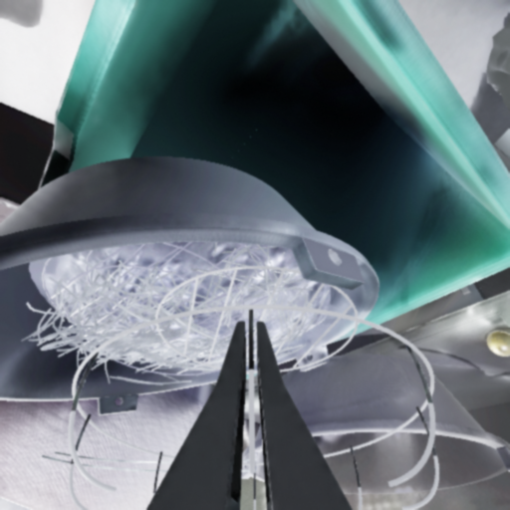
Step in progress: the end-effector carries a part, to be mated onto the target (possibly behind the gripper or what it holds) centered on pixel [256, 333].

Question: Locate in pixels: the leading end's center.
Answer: (252, 411)
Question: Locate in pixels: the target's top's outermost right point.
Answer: (355, 334)
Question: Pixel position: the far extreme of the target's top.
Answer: (255, 373)
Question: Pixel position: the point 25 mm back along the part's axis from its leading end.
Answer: (253, 450)
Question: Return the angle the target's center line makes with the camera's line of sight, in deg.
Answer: 61 degrees
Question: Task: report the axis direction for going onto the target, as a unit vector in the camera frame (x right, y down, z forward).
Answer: [0.01, -0.72, 0.69]
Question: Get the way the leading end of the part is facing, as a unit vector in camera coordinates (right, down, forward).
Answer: [-0.01, -0.65, 0.76]
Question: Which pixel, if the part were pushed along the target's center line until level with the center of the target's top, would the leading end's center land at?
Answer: (253, 326)
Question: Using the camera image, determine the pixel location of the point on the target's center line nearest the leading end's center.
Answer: (255, 416)
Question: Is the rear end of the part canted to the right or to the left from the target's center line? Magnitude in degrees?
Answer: right, 1 degree
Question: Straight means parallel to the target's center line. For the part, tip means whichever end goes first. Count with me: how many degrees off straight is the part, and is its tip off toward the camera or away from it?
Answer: 6 degrees, away from the camera.
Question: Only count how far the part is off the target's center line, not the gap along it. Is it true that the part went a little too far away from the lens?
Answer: No
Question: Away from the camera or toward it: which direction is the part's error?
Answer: Toward the camera.
